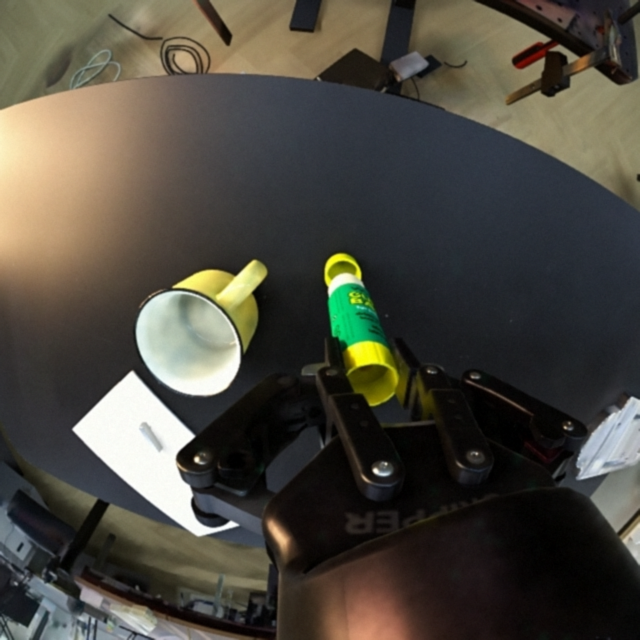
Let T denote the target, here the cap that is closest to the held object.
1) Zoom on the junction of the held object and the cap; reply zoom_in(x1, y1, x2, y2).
zoom_in(280, 230, 400, 350)
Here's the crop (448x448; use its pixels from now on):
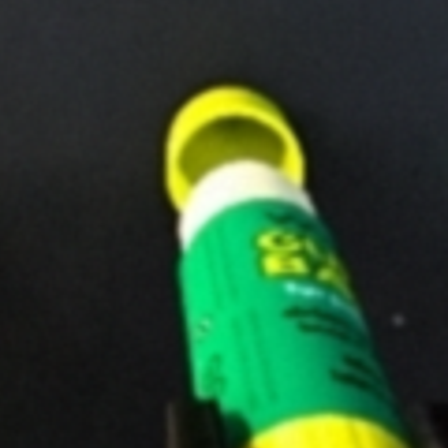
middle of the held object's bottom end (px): (245, 215)
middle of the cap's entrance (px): (235, 173)
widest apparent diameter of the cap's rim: 122 px
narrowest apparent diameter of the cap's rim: 116 px
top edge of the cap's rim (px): (236, 113)
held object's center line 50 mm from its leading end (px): (277, 341)
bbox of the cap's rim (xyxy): [174, 113, 296, 232]
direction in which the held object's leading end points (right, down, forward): [-0.04, -0.51, 0.86]

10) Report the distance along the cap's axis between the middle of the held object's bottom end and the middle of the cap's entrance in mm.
Can't tell exactly from nearly end-on: roughly 23 to 51 mm. A look from the side would settle it.

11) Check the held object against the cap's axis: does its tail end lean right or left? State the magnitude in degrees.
right, 4 degrees

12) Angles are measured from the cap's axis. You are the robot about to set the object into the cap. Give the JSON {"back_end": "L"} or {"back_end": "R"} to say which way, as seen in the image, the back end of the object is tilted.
{"back_end": "R"}

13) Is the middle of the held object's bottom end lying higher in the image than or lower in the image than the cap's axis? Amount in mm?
lower, 2.7 mm

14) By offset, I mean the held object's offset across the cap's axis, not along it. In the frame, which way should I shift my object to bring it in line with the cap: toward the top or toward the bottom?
top

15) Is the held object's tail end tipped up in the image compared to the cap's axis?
no

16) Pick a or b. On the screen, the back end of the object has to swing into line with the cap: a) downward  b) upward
b
